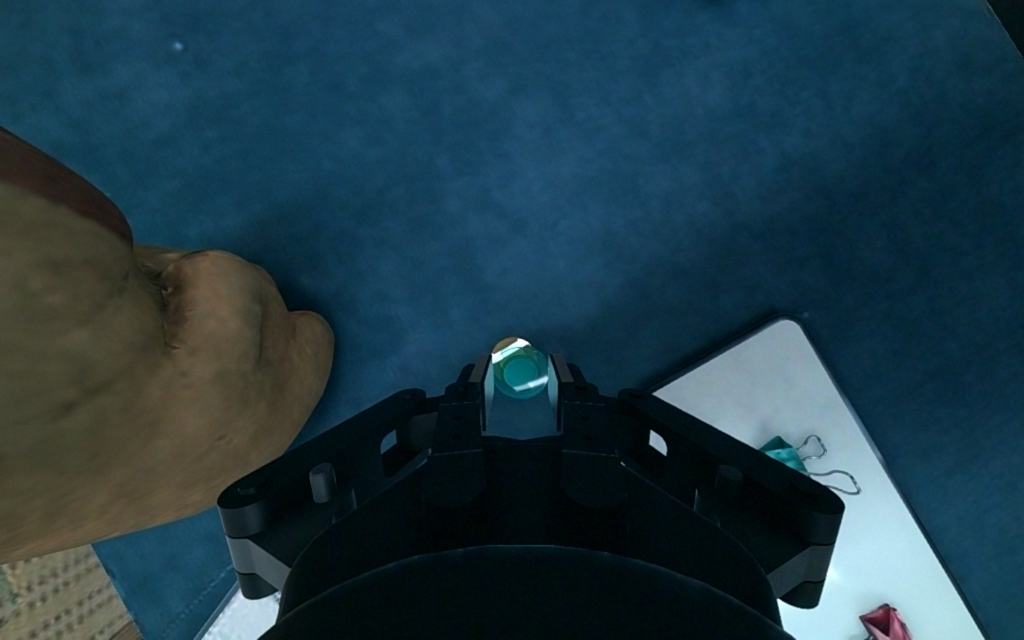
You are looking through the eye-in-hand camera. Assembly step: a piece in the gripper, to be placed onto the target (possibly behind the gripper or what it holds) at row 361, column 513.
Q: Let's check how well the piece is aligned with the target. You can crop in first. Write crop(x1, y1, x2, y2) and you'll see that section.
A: crop(440, 300, 560, 420)
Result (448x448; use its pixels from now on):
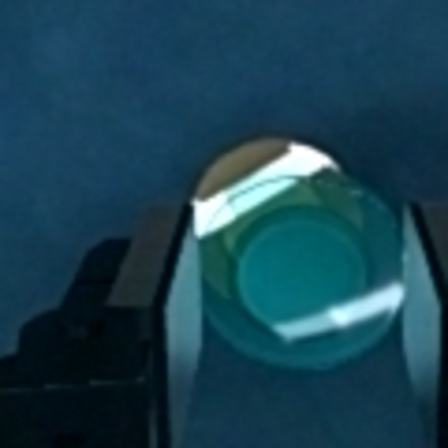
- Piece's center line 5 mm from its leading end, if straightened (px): [301, 265]
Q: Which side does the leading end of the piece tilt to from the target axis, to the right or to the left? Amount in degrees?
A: Left, 1°
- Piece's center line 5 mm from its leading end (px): [301, 276]
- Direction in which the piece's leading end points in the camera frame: [0.02, -0.32, 0.95]
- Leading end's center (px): [301, 259]
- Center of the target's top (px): [274, 227]
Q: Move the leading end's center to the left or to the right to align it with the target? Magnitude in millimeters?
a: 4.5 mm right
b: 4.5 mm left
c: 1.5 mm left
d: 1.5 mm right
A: b
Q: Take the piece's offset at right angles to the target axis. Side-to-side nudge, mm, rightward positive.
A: -4.5 mm
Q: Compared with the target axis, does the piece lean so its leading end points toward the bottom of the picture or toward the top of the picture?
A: Up
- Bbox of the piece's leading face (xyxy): [196, 163, 405, 350]
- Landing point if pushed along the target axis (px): [300, 226]
